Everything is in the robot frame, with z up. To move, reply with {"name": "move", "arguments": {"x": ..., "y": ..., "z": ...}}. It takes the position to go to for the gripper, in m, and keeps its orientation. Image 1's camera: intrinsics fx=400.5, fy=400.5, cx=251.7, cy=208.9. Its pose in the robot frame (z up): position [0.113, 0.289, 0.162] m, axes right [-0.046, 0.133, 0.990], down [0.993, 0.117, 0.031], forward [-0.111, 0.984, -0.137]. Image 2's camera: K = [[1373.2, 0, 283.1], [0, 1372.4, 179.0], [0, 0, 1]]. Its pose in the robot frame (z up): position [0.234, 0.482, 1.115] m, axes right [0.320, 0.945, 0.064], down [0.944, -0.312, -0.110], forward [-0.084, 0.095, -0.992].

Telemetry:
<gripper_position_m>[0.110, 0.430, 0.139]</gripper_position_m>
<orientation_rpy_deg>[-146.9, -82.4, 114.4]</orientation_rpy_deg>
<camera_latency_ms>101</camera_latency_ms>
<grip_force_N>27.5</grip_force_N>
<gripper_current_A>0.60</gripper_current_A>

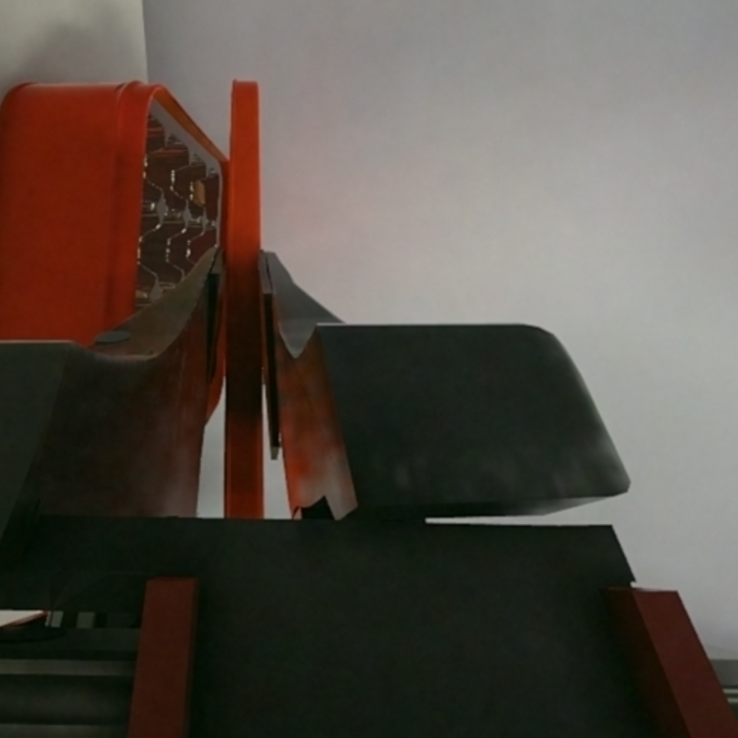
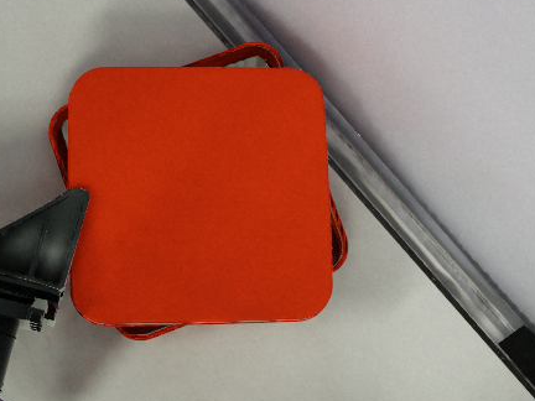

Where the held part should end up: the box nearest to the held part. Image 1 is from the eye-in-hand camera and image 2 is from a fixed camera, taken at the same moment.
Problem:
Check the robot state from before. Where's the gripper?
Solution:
[0.110, 0.430, 0.139]

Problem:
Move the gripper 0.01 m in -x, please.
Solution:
{"name": "move", "arguments": {"x": 0.100, "y": 0.430, "z": 0.139}}

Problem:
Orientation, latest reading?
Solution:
[-146.9, -82.4, 114.4]

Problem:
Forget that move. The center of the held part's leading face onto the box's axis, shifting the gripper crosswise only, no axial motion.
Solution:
{"name": "move", "arguments": {"x": 0.103, "y": 0.431, "z": 0.139}}
